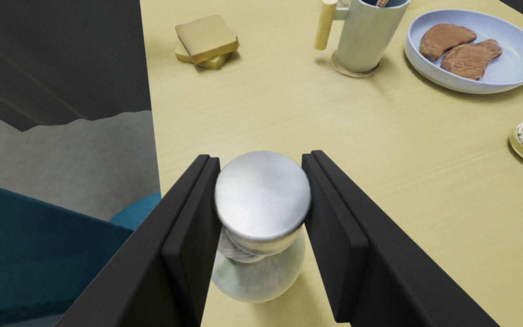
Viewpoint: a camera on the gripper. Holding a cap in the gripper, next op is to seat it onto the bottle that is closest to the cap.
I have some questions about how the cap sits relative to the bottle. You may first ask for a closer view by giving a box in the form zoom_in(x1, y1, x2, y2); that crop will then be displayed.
zoom_in(150, 140, 320, 310)
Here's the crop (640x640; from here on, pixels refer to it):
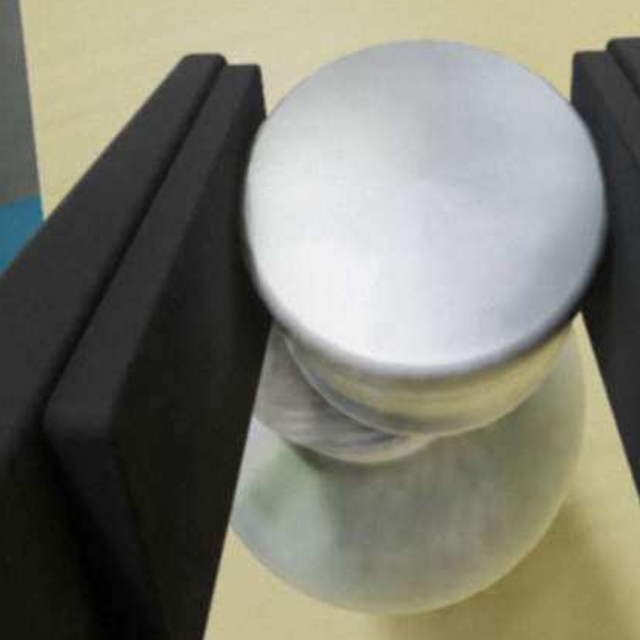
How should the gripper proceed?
Tilt the cap's top 6° toward the bottom of the picture, pivoting on its bottom. Shift the cap 7.7 mm to the left and 1.7 mm toward the bottom of the picture. Then guide it straight on.
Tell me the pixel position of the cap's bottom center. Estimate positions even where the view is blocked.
(425, 282)
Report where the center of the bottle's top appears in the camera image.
(350, 305)
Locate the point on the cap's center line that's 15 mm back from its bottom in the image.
(423, 220)
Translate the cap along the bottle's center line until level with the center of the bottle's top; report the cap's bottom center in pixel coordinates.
(426, 287)
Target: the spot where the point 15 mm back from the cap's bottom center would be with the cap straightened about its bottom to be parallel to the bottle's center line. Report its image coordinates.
(419, 238)
